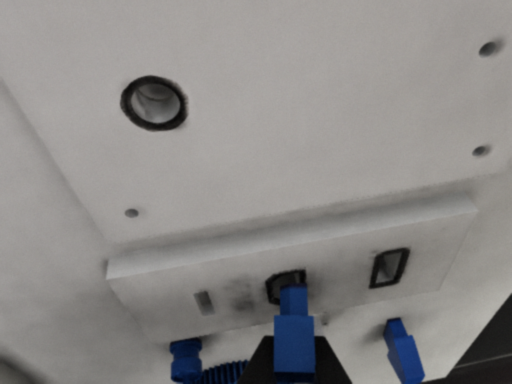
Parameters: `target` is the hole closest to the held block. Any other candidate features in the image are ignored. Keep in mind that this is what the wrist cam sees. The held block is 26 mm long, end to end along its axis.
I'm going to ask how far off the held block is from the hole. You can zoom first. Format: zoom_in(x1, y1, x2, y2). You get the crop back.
zoom_in(220, 194, 410, 384)
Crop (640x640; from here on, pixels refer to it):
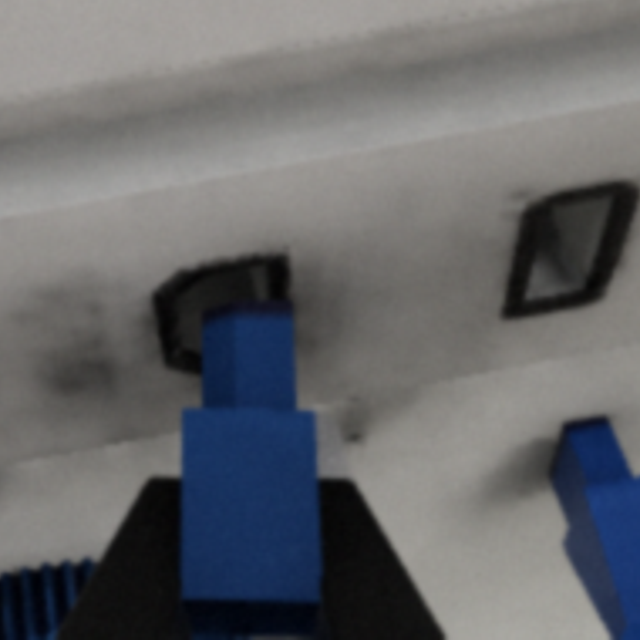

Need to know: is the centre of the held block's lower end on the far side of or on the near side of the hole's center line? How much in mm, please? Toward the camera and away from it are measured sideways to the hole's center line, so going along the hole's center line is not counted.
Near side, 2.0 mm

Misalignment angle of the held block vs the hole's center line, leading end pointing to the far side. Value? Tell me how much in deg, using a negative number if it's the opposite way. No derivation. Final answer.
-9

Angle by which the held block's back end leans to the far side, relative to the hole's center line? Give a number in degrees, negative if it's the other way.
9

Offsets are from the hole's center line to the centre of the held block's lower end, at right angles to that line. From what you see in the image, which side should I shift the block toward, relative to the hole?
The left

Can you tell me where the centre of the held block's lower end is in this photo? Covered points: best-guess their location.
(247, 331)

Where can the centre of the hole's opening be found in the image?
(226, 318)

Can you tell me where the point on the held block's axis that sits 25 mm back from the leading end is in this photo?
(252, 602)

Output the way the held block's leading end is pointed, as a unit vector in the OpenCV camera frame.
[0.04, -0.83, 0.56]

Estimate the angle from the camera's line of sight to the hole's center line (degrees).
61°

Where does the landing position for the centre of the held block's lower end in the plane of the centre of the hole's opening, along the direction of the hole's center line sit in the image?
(241, 305)
